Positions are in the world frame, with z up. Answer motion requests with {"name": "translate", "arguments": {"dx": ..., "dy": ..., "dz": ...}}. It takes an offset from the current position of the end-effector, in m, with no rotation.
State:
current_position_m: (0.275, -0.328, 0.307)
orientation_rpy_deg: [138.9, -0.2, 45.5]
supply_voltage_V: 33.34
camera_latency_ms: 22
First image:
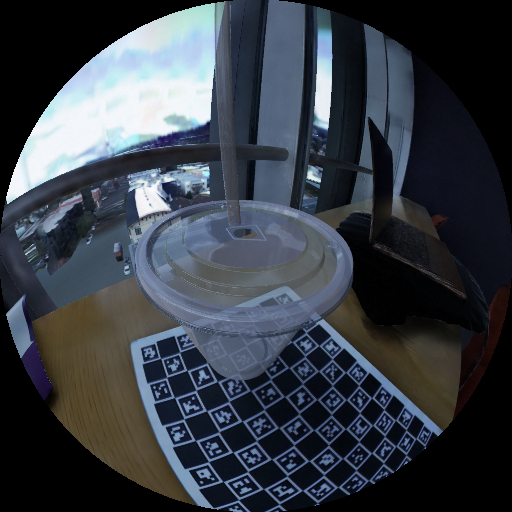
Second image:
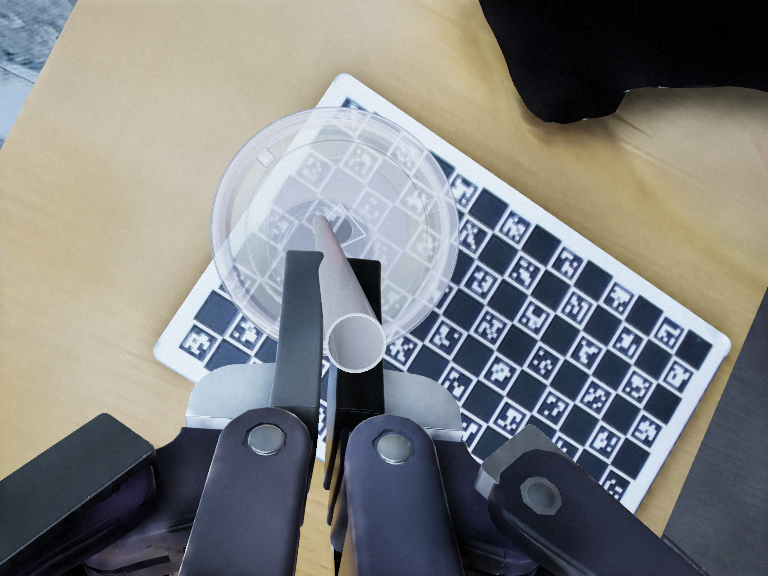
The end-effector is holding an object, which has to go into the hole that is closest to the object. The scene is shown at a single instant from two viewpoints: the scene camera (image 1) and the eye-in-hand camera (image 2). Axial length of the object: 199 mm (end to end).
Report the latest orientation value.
[138.9, -0.2, 45.5]
